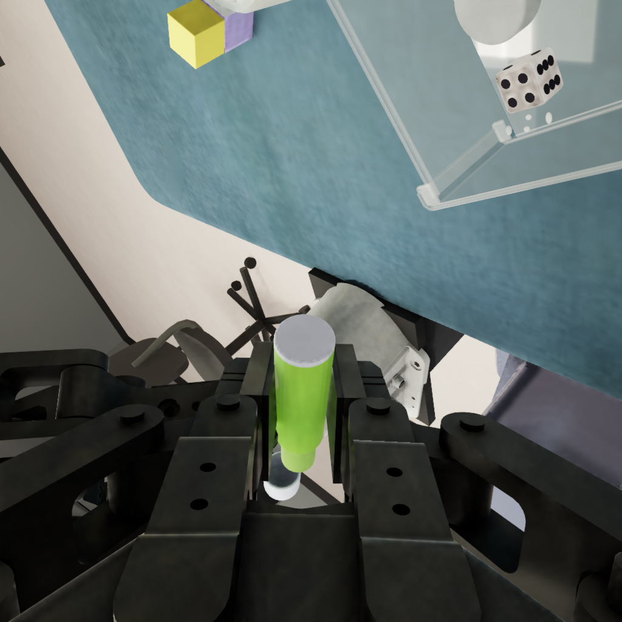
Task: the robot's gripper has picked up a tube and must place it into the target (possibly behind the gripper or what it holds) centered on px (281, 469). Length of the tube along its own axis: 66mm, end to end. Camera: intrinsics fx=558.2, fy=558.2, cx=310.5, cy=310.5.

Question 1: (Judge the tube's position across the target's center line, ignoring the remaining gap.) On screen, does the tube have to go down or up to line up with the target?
Up

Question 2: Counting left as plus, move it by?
5.4 mm

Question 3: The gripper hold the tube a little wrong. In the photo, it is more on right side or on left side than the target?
Right side

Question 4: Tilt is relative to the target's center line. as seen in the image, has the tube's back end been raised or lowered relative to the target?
it's been raised.

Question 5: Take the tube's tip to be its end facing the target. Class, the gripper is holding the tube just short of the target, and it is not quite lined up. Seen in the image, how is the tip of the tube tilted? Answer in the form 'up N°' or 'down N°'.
down 8°
